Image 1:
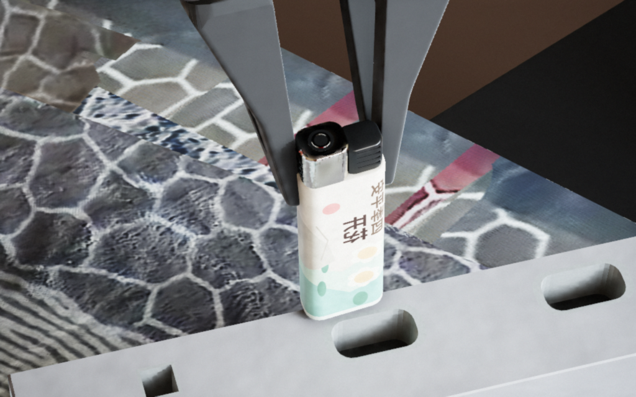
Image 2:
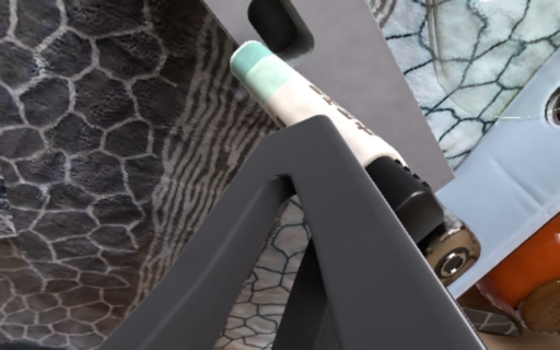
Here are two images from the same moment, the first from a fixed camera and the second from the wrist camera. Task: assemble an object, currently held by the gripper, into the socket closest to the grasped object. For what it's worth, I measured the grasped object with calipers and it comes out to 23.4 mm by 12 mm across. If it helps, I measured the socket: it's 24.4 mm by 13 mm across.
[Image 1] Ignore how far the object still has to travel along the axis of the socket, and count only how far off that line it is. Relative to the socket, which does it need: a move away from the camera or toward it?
toward
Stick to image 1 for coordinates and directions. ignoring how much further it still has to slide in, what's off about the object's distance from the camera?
it's too far
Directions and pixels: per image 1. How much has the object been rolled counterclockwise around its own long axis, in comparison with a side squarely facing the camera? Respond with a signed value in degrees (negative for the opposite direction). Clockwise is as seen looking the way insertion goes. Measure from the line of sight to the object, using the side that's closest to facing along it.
18
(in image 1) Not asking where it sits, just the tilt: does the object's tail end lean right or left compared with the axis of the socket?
left
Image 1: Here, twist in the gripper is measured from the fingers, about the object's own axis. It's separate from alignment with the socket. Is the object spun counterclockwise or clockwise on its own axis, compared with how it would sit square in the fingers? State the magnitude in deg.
counterclockwise, 3°
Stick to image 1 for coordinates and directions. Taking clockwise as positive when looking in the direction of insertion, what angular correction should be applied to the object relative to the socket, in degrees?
3°
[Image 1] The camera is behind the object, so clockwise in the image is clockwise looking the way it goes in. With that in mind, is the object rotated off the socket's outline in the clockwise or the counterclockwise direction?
It's rotated off in the counterclockwise direction.
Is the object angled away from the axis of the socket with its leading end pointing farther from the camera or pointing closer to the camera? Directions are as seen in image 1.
farther
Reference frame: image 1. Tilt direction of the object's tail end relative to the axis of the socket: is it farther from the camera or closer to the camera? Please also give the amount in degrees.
closer, 3°
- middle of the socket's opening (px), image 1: (374, 333)
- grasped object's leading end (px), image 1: (341, 296)
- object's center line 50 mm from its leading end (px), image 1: (340, 200)
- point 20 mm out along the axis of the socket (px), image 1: (378, 293)
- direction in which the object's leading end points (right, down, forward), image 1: [0.01, 0.55, 0.83]
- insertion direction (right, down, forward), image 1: [-0.02, 0.60, 0.80]
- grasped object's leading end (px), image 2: (261, 75)
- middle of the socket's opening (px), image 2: (282, 29)
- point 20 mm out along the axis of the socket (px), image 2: (306, 47)
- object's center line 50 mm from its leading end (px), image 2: (341, 153)
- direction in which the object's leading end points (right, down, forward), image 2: [-0.37, -0.52, 0.77]
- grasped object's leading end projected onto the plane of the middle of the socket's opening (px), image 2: (260, 73)
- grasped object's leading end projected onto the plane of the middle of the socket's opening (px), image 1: (341, 300)
